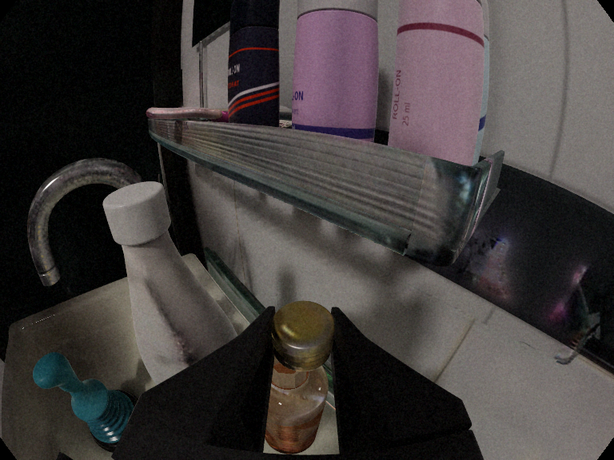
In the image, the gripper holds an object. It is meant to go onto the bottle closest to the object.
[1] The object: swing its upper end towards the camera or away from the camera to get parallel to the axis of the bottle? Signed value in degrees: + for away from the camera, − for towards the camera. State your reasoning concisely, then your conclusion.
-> Leading end at (301,345)
10 mm back along its center line: (302,333)
If it were straight, that would be at (302,332)
The difference has a component of 1.5 px towards the camera
At about 1.85 px/mm, that's 1.5 / 1.85 = 0.8 mm
Its upper end leans asin(0.8 / 10) = 5° that way, so its leading end points away from the camera
Answer: 5
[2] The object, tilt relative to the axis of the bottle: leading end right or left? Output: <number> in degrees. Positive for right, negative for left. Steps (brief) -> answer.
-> Leading end at (301,345)
10 mm back along its center line: (302,333)
If it were straight, that would be at (302,332)
The difference has a component of 0.2 px right
At about 2.41 px/mm, that's 0.2 / 2.41 = 0.1 mm
Its upper end leans asin(0.1 / 10) = 1° that way, so its leading end points left
Answer: -1
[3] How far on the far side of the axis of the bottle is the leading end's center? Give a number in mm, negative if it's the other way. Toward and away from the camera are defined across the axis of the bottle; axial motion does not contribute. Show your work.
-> Leading end at (301,345), bottle at (286,359)
Gap along the axis ≈ 17.3 mm
Pushed straight on, it lands at (301,364)
Its miss has a component of 5.7 px towards the camera
Scale that way ≈ 1.65 px/mm
Offset = 5.7 / 1.65 = 3.5 mm
Answer: -3.5
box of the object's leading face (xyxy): [272, 322, 331, 371]
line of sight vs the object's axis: 30°
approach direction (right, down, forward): [-0.03, 0.87, 0.49]
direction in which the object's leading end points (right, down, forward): [-0.04, 0.83, 0.55]
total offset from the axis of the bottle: 8.0 mm
